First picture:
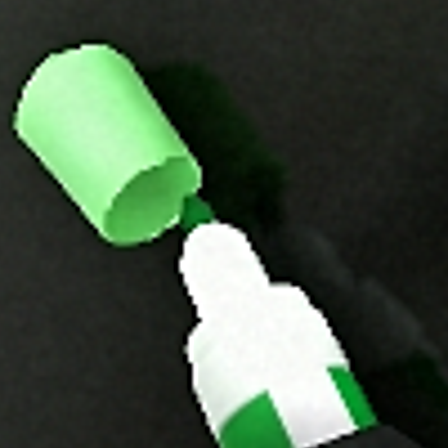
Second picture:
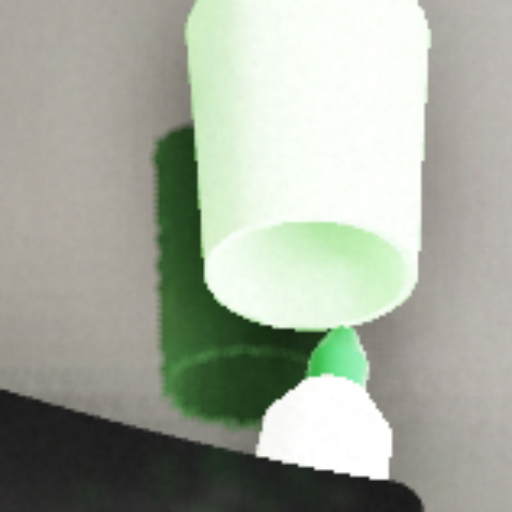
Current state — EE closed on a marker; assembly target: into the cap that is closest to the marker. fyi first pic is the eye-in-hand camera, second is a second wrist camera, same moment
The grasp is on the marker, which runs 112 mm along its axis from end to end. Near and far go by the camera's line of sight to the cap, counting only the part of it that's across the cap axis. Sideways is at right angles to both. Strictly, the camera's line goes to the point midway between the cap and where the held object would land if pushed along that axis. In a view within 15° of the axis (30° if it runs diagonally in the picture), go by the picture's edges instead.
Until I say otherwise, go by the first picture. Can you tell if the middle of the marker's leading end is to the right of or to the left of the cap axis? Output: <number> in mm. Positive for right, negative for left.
4.0
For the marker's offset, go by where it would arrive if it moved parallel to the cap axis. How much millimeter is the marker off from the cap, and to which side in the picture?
4.0 mm to the right
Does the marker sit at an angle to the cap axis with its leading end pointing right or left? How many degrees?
11° right
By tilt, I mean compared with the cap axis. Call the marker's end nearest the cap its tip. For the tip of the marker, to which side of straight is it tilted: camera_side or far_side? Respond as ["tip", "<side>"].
["tip", "camera_side"]
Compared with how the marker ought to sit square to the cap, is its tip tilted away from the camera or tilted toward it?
Toward it
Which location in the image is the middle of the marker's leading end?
[187, 197]
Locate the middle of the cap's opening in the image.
[152, 201]
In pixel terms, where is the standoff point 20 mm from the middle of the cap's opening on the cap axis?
[235, 312]
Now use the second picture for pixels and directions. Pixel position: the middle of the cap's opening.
[311, 276]
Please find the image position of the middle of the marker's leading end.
[344, 330]
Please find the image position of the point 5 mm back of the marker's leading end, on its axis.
[335, 385]
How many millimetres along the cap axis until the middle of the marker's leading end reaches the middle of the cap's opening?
2.7 mm
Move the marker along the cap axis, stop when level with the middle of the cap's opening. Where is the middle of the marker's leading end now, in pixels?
[343, 299]
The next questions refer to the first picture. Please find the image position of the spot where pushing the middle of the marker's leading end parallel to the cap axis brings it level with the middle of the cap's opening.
[177, 183]
